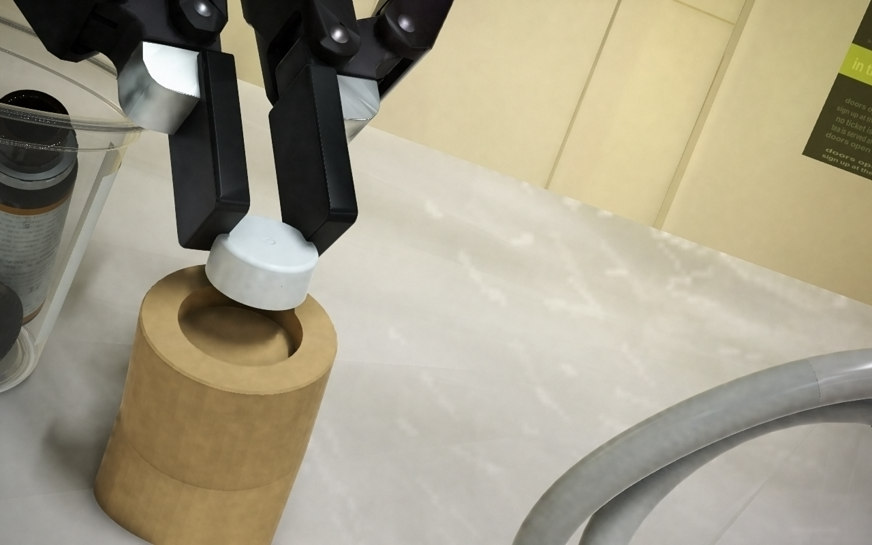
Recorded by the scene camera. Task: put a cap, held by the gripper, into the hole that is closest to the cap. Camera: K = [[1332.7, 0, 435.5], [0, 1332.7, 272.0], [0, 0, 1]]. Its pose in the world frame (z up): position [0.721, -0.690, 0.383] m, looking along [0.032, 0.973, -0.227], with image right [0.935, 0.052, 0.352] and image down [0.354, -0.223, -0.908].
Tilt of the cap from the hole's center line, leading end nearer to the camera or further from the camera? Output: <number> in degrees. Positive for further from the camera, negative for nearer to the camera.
-7.3

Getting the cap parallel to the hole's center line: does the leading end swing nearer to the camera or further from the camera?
Further

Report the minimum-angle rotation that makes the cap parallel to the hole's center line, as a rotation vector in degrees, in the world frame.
[8, -2, -1]

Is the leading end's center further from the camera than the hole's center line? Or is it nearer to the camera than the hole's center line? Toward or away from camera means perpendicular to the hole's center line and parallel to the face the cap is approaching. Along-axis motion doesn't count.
Further

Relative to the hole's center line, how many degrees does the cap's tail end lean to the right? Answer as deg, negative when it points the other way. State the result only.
3.5

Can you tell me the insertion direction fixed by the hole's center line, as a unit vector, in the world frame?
[0.04, 0.35, -0.93]

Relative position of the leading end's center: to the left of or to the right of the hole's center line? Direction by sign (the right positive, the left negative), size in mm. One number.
0.8

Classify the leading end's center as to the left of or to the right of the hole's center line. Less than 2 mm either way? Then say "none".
none

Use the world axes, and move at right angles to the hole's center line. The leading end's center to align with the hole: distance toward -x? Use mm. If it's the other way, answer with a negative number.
-0.4

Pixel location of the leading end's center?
(256, 280)

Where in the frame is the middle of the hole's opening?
(241, 324)

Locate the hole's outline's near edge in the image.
(230, 363)

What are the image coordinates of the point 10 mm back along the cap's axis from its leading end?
(269, 240)

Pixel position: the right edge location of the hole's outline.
(302, 339)

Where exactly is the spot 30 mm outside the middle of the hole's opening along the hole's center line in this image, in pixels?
(270, 206)

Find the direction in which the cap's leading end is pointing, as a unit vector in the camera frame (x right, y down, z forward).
[-0.34, 0.83, 0.44]

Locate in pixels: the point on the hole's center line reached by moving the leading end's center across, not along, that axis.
(246, 303)

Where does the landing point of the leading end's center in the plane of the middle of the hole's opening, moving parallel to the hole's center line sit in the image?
(251, 300)

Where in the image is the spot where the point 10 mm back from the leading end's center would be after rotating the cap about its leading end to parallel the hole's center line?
(265, 242)
